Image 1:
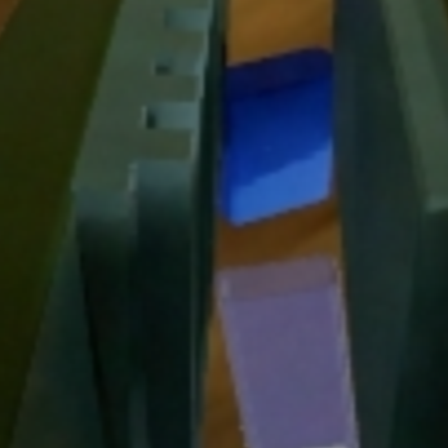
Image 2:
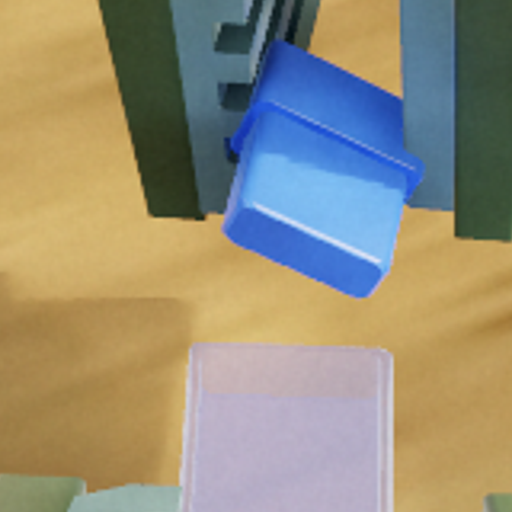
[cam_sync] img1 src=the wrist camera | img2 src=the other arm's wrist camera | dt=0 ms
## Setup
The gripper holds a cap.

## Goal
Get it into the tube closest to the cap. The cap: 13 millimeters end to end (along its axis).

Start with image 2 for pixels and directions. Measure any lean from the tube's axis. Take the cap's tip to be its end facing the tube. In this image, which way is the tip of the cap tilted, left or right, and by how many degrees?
Left, 8 degrees
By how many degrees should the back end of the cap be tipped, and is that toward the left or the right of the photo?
8°, toward the left.
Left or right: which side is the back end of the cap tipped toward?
Right
